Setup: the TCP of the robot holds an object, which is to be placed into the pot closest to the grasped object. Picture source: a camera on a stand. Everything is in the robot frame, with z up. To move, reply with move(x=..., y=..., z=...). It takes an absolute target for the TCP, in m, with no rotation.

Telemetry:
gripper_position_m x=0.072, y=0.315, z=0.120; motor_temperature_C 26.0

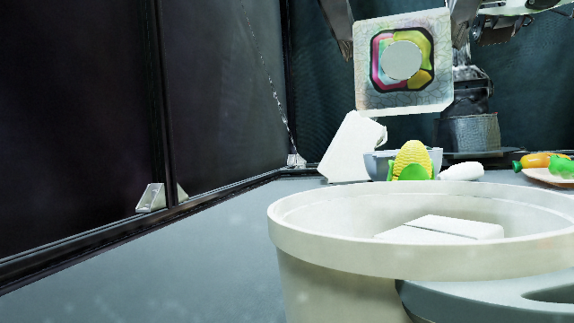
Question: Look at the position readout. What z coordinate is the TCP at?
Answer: 0.120

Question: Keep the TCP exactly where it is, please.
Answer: move(x=0.072, y=0.315, z=0.120)
